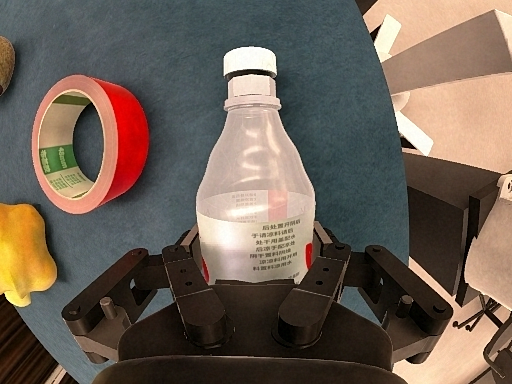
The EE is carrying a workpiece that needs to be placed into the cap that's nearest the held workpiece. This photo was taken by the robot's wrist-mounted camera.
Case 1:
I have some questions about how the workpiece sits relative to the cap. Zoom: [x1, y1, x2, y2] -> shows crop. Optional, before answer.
[150, 0, 390, 240]
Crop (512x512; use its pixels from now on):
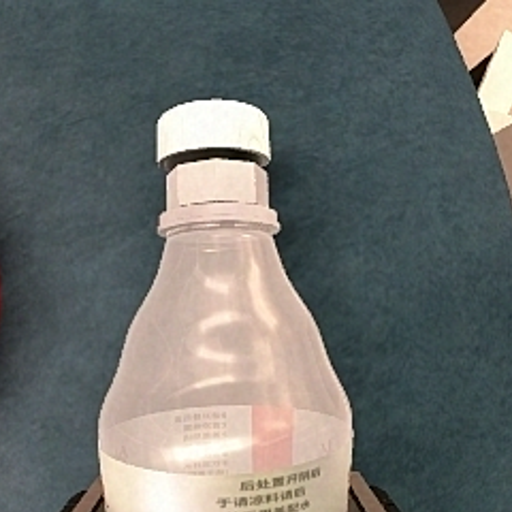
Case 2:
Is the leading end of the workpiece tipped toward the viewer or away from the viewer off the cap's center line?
Away
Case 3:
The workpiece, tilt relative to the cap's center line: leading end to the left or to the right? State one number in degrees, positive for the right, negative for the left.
0
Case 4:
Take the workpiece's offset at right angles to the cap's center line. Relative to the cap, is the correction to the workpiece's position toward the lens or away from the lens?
Away from the lens
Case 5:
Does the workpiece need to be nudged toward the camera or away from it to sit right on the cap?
Away from it
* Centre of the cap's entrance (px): [213, 162]
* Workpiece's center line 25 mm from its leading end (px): [219, 264]
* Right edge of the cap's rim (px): [263, 161]
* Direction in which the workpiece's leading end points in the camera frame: [-0.03, -0.98, -0.21]
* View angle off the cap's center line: 75 degrees
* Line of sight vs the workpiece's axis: 74 degrees
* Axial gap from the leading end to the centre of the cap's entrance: 5.5 mm
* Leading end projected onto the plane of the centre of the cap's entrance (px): [216, 154]
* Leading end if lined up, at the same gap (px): [214, 180]
